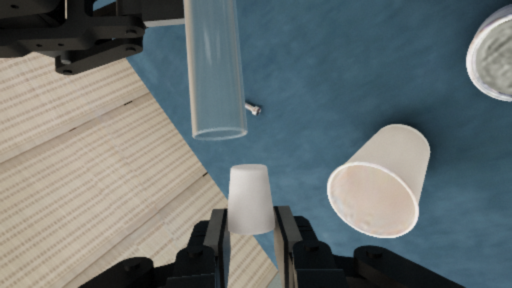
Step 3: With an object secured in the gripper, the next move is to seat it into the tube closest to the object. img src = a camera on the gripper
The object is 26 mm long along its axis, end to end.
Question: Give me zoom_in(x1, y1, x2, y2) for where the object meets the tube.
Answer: zoom_in(170, 90, 320, 240)
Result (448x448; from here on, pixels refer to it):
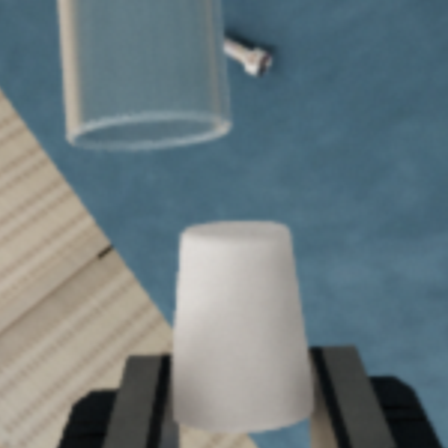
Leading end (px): [235, 228]
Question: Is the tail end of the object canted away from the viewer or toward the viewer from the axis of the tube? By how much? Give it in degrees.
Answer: Away, 13 degrees
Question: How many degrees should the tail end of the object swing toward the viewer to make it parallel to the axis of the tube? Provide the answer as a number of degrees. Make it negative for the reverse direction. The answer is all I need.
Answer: 13
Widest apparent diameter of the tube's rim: 147 px
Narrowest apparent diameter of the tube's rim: 26 px
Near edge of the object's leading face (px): [237, 236]
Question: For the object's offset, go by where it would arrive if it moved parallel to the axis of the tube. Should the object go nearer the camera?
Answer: Yes
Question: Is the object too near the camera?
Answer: No
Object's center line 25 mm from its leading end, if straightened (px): [251, 409]
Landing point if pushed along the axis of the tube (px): [228, 148]
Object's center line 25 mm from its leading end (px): [241, 402]
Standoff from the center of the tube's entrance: 11.4 mm
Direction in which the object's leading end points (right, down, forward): [-0.03, -1.00, -0.08]
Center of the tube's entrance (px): [150, 136]
